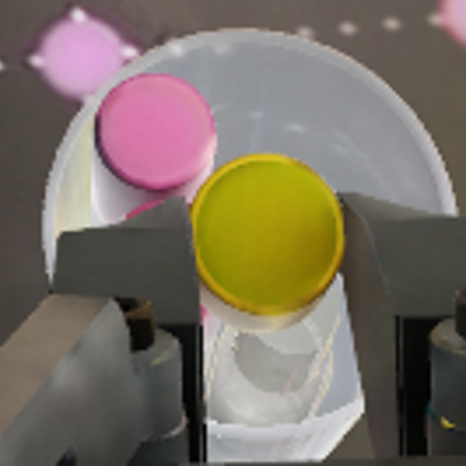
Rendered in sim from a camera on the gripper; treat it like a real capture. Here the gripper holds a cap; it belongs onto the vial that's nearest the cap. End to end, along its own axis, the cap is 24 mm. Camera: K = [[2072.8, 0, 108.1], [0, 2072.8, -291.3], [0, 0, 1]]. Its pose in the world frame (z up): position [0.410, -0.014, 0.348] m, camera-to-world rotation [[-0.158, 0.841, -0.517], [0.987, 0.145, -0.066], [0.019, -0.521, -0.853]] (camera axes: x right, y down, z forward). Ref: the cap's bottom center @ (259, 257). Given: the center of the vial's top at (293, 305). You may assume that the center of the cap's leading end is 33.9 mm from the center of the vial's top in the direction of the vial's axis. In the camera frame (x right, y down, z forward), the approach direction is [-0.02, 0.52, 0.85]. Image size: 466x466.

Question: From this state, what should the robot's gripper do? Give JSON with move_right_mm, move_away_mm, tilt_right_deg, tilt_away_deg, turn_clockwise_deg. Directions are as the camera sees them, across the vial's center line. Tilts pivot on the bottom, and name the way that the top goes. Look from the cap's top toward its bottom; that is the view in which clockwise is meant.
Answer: {"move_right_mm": 5.6, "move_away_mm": 6.1, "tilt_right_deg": -1, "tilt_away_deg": 11, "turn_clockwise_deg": 0}
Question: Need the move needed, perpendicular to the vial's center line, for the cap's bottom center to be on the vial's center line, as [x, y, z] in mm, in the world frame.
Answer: [-5.0, 6.6, 0.0]
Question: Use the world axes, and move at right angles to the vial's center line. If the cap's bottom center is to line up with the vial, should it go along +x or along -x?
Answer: -x
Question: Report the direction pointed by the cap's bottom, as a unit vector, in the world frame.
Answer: [-0.18, 0.02, -0.98]
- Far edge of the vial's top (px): (307, 259)
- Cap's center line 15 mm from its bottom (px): (263, 241)
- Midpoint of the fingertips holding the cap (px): (260, 220)
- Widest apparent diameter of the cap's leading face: 152 px
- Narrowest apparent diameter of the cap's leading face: 146 px
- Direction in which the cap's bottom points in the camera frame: [0.03, 0.36, 0.93]
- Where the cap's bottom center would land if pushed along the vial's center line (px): (237, 335)
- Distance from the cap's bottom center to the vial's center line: 8 mm
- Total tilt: 11°
